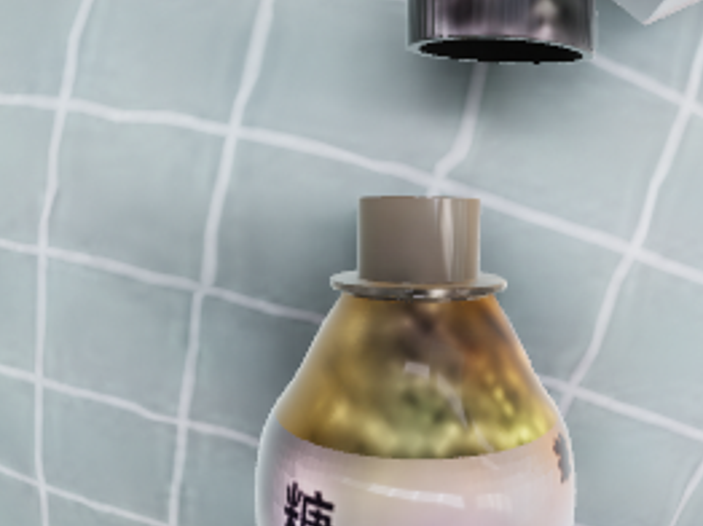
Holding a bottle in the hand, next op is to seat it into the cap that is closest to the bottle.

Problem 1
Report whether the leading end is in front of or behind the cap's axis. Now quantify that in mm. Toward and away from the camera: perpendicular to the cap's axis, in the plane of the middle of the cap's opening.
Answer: Can't tell exactly from this view: somewhere between 3.0 mm in front and 10.0 mm behind. I'd look again from closer, or from another side.

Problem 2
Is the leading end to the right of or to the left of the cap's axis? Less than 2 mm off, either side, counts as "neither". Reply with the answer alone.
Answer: left

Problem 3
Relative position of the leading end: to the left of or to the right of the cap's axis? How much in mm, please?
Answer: left, 13.6 mm

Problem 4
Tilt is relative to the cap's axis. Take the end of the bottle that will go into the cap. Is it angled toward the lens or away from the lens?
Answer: Away from the lens

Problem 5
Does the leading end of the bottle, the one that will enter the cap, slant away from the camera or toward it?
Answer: away
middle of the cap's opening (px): (500, 51)
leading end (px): (419, 196)
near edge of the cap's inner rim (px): (506, 38)
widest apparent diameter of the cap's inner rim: 166 px
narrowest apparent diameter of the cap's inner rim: 23 px
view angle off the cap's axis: 82°
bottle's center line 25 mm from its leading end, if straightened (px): (418, 327)
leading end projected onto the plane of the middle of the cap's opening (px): (419, 51)
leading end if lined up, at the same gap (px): (496, 200)
